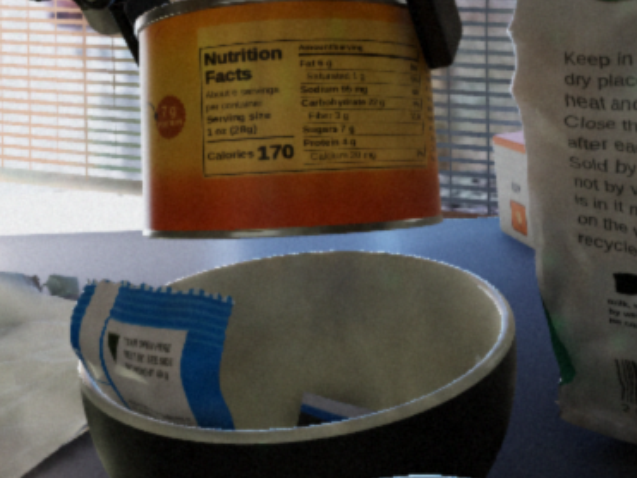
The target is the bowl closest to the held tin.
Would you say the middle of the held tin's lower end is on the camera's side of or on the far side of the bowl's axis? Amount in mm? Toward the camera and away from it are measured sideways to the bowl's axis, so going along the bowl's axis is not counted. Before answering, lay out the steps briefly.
Leading end at (292, 228), bowl at (294, 319)
Gap along the axis ≈ 22.3 mm
Pushed straight in, it lands at (301, 303)
Its miss has a component of 14.4 px away from the camera
Scale that way ≈ 1.38 px/mm
Offset = 14.4 / 1.38 = 10.4 mm
Answer: 10.4 mm to the far side
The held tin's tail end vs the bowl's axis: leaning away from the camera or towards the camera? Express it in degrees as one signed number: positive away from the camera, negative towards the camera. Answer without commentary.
13
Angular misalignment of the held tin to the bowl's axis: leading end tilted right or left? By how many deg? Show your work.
Leading end at (292, 228)
50 mm back along its center line: (284, 54)
If it were straight, that would be at (272, 53)
The difference has a component of 11.6 px right
At about 3.5 px/mm, that's 11.6 / 3.5 = 3.3 mm
Its tail end leans asin(3.3 / 50) = 4° that way, so its leading end points left
Answer: 4° left
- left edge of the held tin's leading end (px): (145, 235)
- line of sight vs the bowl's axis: 68°
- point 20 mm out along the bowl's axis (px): (286, 248)
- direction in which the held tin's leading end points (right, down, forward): [0.05, 0.99, -0.14]
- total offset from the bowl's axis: 10.7 mm
